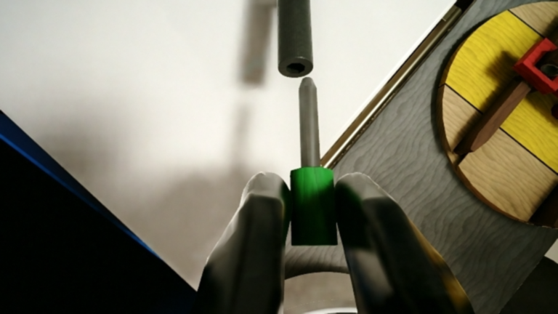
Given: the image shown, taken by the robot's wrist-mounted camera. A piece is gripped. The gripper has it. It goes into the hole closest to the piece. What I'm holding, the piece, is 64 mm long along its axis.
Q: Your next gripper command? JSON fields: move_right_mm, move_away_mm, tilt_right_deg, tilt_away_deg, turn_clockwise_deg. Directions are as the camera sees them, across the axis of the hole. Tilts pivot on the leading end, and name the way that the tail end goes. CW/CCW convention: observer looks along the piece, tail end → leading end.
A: {"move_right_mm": -4.6, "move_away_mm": 7.9, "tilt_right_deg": 0, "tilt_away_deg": 1, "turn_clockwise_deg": 0}
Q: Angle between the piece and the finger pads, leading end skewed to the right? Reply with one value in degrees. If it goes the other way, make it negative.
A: -1.2
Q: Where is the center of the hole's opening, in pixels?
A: [295, 68]
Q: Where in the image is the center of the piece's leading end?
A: [307, 79]
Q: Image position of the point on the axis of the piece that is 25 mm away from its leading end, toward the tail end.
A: [309, 137]
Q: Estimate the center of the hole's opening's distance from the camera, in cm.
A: 13.4 cm
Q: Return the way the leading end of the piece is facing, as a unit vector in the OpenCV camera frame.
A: [-0.01, -0.95, 0.30]
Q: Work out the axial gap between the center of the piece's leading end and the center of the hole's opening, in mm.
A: 10
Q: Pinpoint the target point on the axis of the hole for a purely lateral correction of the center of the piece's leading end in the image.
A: [296, 89]
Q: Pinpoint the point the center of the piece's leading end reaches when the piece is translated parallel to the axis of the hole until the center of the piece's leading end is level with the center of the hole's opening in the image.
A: [306, 56]
